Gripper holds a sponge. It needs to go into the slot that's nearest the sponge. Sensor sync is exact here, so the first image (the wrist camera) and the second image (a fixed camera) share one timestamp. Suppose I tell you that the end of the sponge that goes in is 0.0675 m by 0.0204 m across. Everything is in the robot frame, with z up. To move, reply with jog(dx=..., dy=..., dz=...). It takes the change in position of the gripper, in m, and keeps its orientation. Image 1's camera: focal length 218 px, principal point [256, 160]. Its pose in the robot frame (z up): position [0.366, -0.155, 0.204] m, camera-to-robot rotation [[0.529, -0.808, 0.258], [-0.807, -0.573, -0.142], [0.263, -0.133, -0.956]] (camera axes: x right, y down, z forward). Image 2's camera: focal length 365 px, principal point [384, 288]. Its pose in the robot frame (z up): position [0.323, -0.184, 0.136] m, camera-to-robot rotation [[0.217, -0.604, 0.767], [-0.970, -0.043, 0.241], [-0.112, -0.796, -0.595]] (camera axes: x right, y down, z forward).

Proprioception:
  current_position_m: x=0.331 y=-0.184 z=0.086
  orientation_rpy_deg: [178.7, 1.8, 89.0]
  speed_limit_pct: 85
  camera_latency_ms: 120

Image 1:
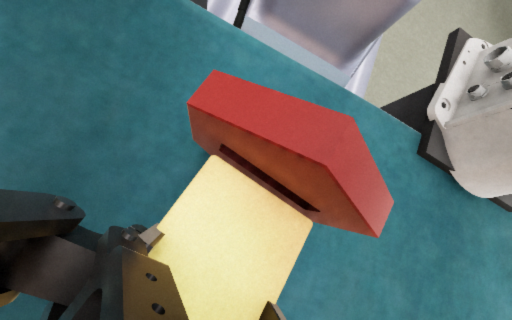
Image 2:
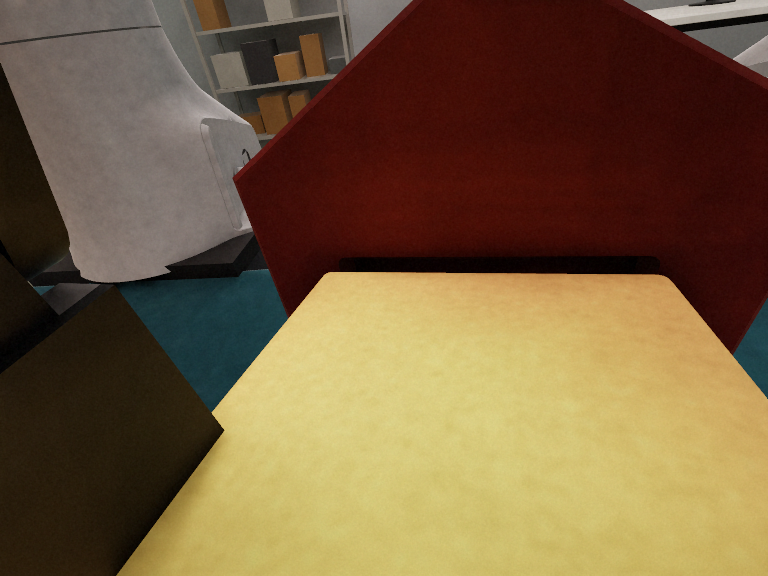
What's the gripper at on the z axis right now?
0.086

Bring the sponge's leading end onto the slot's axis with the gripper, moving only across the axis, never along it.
jog(dx=0.000, dy=-0.001, dz=-0.002)

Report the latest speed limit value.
85%
